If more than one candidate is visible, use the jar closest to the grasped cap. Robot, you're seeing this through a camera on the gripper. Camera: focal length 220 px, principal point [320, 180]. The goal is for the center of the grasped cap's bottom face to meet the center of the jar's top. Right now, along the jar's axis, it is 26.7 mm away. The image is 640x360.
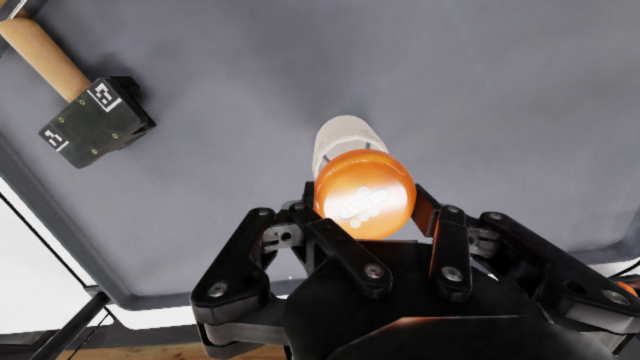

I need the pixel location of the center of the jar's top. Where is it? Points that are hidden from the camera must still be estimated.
[353, 174]
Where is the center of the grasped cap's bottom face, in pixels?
[361, 194]
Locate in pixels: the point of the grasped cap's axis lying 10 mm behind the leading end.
[363, 202]
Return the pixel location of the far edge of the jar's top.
[362, 205]
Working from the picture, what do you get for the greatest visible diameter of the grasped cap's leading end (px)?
99
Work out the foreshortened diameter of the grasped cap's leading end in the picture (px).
83
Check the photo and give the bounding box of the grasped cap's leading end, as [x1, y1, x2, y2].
[312, 148, 410, 232]
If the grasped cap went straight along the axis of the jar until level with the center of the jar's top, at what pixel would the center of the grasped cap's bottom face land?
[356, 179]
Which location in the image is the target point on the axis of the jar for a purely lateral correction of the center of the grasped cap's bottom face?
[357, 189]
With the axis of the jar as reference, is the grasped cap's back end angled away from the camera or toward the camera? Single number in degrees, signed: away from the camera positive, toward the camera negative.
1
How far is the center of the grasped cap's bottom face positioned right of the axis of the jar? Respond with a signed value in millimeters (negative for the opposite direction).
1.6
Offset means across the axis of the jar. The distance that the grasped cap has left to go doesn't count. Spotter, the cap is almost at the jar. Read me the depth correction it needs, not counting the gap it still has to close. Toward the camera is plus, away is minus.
+4.8 mm
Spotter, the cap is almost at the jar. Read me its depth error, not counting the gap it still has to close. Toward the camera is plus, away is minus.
-4.8 mm
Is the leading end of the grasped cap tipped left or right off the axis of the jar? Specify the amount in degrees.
0°
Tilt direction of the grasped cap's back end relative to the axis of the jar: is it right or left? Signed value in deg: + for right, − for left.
0
